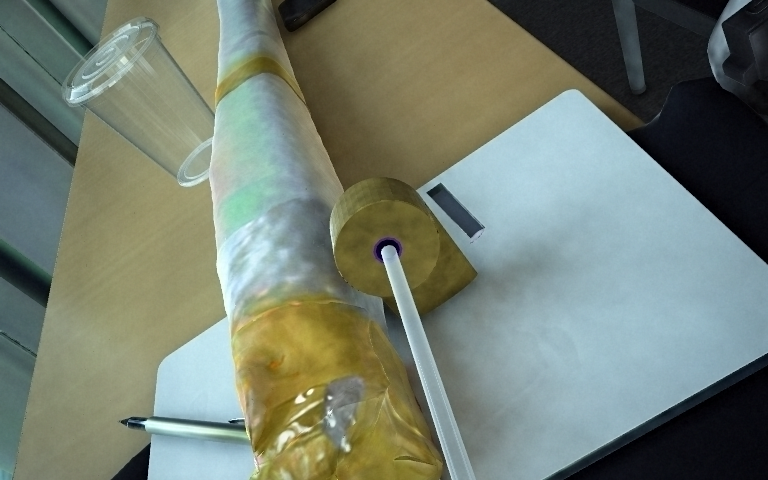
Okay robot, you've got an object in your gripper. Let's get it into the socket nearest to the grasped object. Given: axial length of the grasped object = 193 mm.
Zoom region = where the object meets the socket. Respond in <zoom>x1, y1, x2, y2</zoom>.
<zoom>330, 210, 430, 310</zoom>
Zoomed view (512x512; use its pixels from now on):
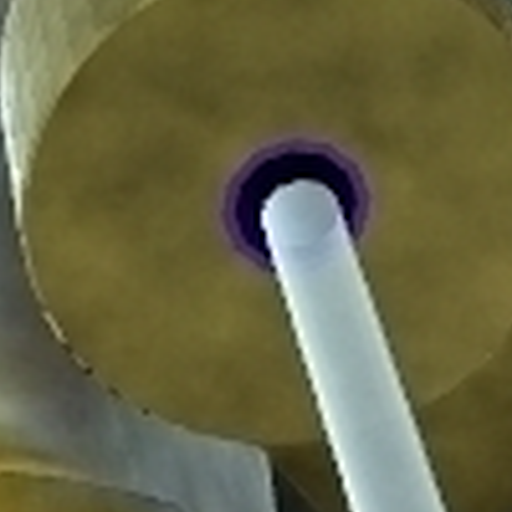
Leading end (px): [300, 214]
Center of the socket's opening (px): [296, 207]
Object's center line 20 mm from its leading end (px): [349, 363]
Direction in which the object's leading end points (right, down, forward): [-0.17, -0.51, 0.84]
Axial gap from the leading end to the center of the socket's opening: 8 mm
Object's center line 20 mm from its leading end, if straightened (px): [340, 337]
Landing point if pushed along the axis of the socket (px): [285, 166]
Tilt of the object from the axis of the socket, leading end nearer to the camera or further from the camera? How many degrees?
7° nearer
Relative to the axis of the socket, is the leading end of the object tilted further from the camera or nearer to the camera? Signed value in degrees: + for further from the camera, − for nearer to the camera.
-7
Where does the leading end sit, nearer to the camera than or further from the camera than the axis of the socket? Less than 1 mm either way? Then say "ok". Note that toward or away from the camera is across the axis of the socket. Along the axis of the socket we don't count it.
Nearer
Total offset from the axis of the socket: 4 mm
